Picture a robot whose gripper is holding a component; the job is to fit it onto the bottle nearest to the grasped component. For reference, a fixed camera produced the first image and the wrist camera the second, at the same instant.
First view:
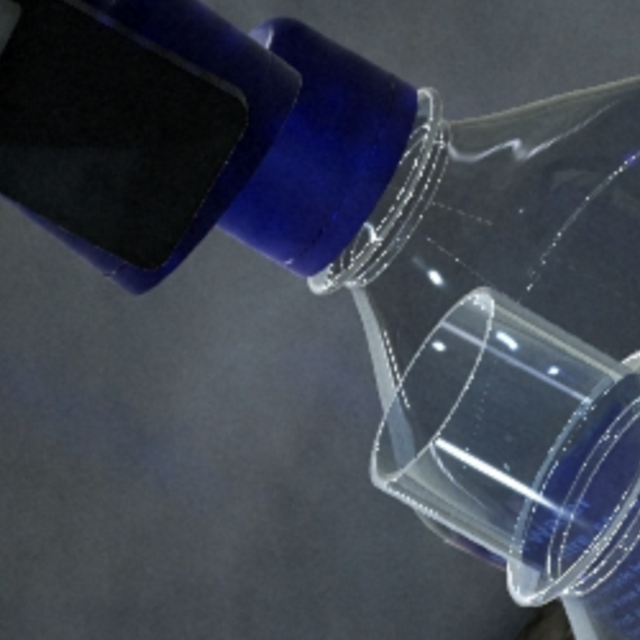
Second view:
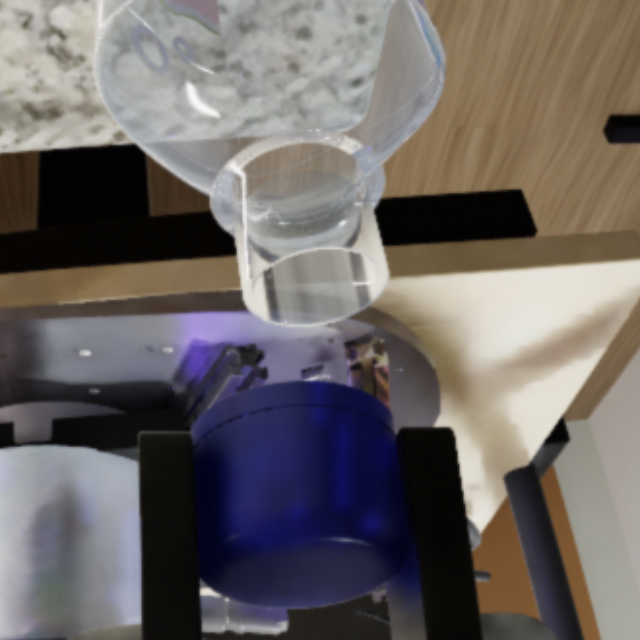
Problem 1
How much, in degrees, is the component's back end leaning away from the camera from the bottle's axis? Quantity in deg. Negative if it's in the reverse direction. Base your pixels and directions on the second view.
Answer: -7

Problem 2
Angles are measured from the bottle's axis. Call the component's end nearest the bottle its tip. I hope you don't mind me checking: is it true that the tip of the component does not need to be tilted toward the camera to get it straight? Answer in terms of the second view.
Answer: No

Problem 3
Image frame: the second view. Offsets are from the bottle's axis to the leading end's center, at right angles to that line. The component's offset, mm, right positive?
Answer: -8 mm

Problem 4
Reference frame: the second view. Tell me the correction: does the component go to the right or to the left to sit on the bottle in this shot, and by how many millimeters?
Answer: To the right, 8 millimeters

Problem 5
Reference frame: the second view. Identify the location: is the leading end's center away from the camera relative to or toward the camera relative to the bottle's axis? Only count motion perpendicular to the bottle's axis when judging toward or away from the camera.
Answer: toward
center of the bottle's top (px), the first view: (433, 386)
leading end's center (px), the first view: (216, 185)
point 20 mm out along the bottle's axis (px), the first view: (279, 299)
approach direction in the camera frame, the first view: [0.81, 0.48, 0.33]
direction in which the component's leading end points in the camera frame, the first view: [0.77, 0.59, 0.26]
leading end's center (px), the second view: (292, 438)
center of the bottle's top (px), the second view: (316, 286)
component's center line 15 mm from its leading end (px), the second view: (301, 530)
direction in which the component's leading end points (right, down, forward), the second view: [-0.08, -0.76, 0.64]
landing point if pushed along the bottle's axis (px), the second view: (265, 269)
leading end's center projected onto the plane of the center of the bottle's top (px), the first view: (449, 318)

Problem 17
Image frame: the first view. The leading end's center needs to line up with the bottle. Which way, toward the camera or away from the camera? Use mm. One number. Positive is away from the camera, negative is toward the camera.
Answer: -8

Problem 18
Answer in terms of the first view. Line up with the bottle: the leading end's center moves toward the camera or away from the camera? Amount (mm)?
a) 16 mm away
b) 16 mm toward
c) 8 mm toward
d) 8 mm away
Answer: c
